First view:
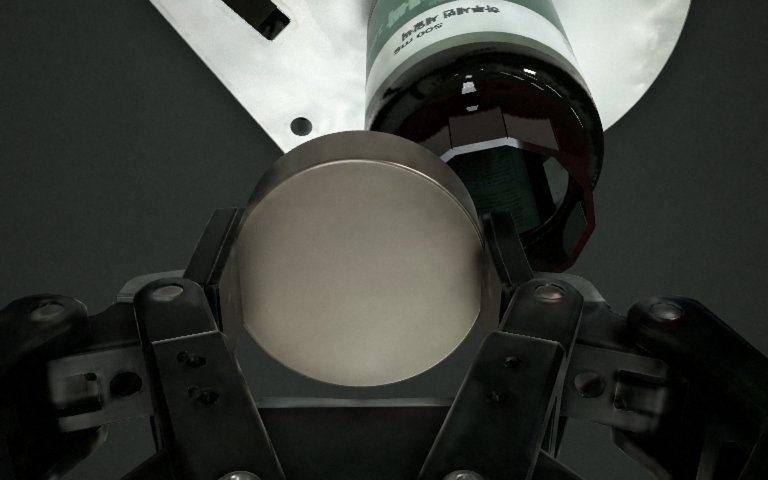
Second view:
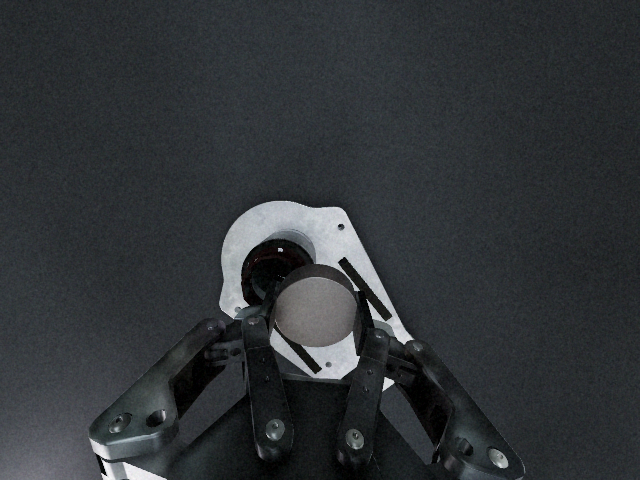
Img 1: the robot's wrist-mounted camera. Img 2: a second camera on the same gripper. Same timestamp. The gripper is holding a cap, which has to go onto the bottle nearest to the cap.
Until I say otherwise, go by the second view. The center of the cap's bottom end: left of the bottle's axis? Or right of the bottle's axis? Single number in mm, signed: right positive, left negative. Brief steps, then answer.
Leading end at (316, 298), bottle at (273, 286)
Gap along the axis ≈ 9.5 mm
Pushed straight on, it lands at (316, 293)
Its miss has a component of 43.2 px right
Scale that way ≈ 1.35 px/mm
Offset = 43.2 / 1.35 = 32.0 mm
So: 32.0
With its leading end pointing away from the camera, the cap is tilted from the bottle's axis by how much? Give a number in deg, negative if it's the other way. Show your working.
Leading end at (316, 298)
10 mm back along its center line: (316, 307)
If it were straight, that would be at (316, 304)
The difference has a component of 3.1 px farther from the camera
At about 1.43 px/mm, that's 3.1 / 1.43 = 2.2 mm
Its back end leans asin(2.2 / 10) = 13° that way, so its leading end points closer to the camera
So: -13
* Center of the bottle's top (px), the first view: (495, 224)
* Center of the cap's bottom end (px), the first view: (361, 243)
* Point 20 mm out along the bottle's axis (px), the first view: (505, 279)
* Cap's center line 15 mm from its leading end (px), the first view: (359, 274)
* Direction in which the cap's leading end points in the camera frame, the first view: [0.00, -0.43, 0.90]
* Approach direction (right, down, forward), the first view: [0.00, -0.62, 0.79]
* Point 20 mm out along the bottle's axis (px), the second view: (268, 296)
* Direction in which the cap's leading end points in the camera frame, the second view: [0.00, -0.36, 0.93]
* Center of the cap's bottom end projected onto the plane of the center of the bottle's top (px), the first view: (361, 218)
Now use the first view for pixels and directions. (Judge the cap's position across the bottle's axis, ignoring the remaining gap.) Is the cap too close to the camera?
Yes.
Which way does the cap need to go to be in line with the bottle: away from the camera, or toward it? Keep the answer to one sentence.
It needs to go away from the camera.
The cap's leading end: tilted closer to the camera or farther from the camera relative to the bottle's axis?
Farther
